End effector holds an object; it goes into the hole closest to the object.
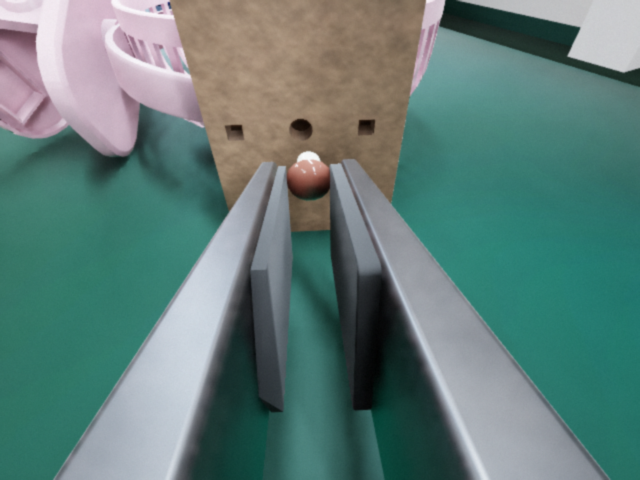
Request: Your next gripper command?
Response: Shift the object 2.1 mm left. Then guide it straight in.
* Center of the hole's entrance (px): (300, 130)
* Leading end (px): (308, 162)
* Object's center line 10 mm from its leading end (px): (309, 181)
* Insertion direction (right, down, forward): [-0.05, -0.71, 0.71]
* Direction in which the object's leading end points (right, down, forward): [-0.05, -0.70, 0.71]
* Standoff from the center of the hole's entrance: 19.6 mm
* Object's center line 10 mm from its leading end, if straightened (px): (309, 182)
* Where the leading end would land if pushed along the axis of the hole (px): (307, 130)
